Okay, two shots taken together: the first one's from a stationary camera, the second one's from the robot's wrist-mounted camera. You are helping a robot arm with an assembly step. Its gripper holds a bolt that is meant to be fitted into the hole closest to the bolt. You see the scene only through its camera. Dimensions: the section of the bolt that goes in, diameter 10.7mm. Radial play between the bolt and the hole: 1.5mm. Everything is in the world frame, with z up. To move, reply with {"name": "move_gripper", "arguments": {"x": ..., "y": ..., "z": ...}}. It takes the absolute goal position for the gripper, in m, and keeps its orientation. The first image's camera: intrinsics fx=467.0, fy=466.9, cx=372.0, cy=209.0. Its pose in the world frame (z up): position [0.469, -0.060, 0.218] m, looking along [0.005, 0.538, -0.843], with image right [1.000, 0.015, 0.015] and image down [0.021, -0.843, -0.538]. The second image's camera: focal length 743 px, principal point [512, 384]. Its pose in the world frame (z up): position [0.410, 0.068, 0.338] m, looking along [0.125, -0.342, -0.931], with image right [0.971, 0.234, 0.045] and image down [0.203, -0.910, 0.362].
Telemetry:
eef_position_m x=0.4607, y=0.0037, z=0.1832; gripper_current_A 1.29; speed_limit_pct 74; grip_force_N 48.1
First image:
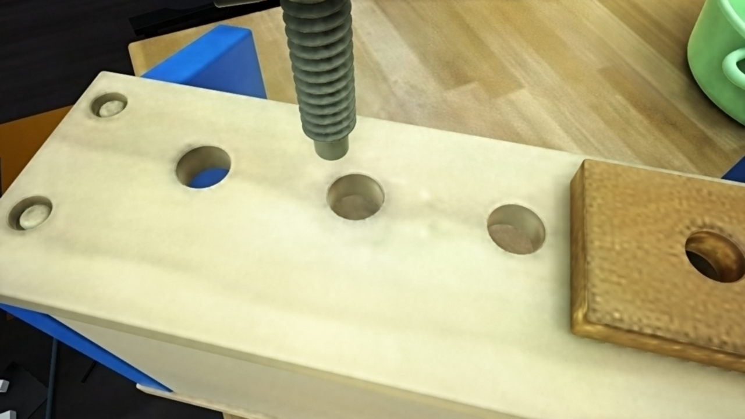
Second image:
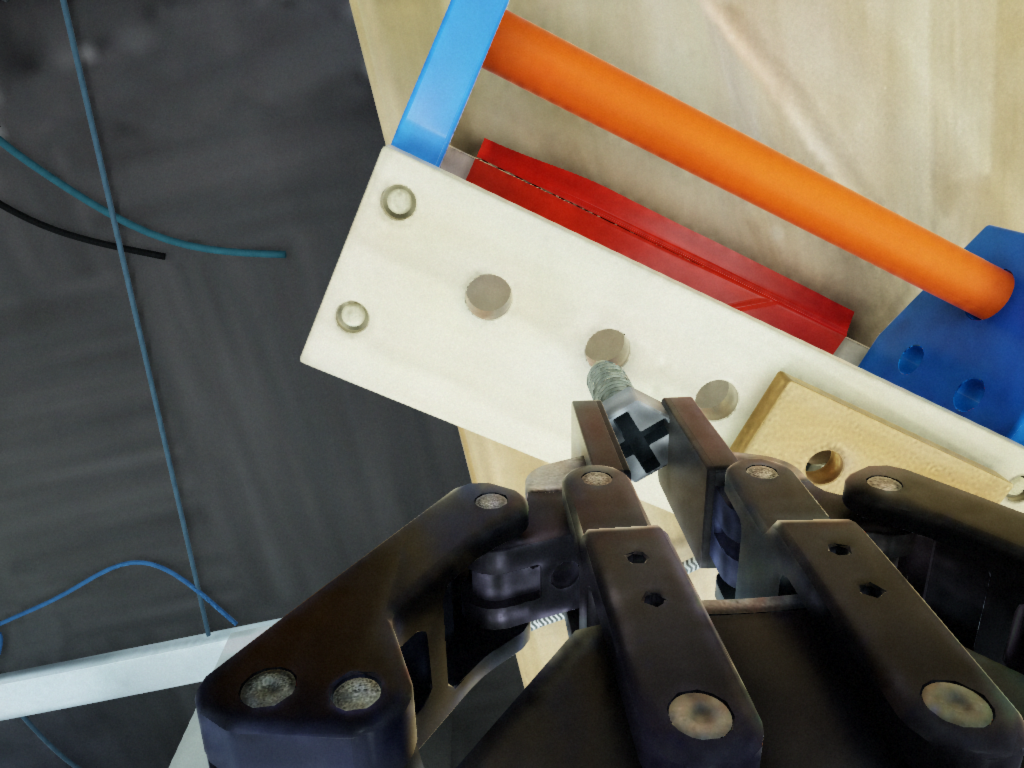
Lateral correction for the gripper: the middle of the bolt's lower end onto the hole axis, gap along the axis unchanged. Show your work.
Now at x=0.4607, y=0.0037, z=0.1832
Move by x=0.0047, y=0.0009, z=0.0000
x: 0.4607 + 0.0047 = 0.4654
y: 0.0037 + 0.0009 = 0.0046
z: 0.1832 + 0.0000 = 0.1832
So: {"name": "move_gripper", "arguments": {"x": 0.4654, "y": 0.0046, "z": 0.1832}}
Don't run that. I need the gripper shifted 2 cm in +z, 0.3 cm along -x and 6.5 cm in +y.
{"name": "move_gripper", "arguments": {"x": 0.4577, "y": 0.0687, "z": 0.2032}}
